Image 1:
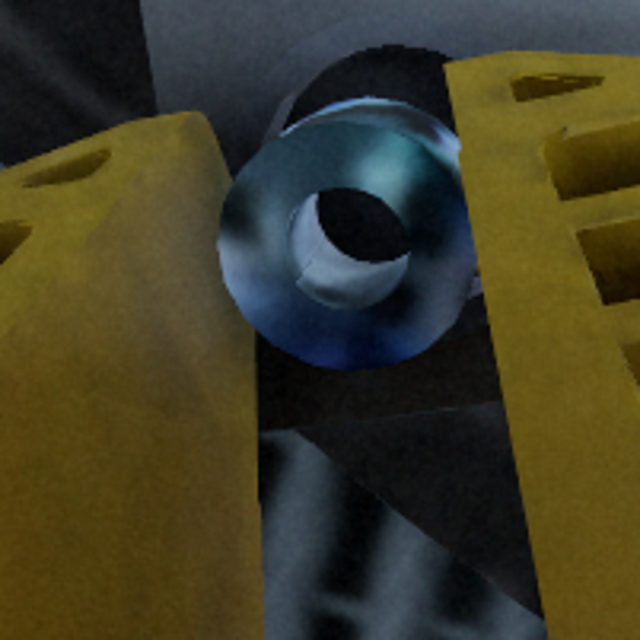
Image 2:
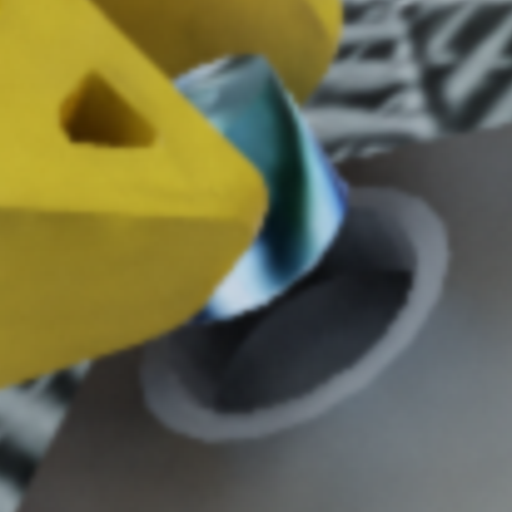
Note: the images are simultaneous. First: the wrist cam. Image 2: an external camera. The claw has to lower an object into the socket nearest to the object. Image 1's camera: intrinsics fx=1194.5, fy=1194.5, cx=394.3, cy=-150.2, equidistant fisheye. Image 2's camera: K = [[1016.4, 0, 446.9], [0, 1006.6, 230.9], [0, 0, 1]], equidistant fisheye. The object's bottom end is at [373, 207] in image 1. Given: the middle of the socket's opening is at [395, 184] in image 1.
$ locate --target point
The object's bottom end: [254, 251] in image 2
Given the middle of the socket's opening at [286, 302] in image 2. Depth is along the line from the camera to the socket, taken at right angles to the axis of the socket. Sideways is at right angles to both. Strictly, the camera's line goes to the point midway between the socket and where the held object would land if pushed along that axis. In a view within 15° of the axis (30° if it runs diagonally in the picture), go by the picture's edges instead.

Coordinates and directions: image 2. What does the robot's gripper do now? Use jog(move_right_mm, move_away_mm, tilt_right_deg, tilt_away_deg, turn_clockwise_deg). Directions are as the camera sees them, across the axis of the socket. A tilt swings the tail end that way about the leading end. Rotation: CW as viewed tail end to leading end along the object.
jog(-0.2, -1.8, 1, -4, 0)
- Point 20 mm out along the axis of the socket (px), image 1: [365, 227]
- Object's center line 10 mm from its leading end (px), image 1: [352, 238]
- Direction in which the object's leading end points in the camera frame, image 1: [0.13, 0.07, 0.99]
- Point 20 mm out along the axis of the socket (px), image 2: [158, 110]
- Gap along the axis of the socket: 4.7 mm
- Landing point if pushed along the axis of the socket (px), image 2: [281, 291]
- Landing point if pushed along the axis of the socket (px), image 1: [380, 198]
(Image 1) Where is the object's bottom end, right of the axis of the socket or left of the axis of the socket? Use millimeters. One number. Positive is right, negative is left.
-1.3
